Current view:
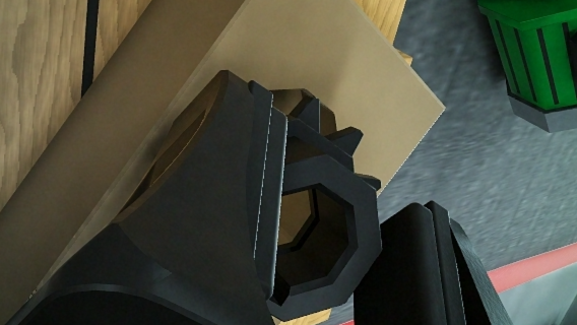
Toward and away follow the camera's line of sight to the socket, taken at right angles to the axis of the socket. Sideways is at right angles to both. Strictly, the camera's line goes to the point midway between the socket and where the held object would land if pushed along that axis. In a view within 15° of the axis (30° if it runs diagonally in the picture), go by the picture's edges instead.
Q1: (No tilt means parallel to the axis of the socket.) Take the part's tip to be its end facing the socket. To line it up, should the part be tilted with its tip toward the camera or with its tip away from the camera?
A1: Tilt it 27° with its tip toward the camera.

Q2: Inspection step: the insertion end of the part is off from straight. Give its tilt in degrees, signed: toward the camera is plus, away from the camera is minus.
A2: -27°

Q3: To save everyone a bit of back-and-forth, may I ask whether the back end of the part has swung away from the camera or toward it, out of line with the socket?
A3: Toward

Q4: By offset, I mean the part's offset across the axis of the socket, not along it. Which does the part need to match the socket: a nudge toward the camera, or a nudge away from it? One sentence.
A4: It needs a nudge away from the camera.

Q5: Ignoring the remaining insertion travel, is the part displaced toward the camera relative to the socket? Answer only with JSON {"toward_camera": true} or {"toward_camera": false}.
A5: {"toward_camera": true}

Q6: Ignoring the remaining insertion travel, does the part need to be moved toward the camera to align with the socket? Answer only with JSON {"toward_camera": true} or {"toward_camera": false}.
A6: {"toward_camera": false}
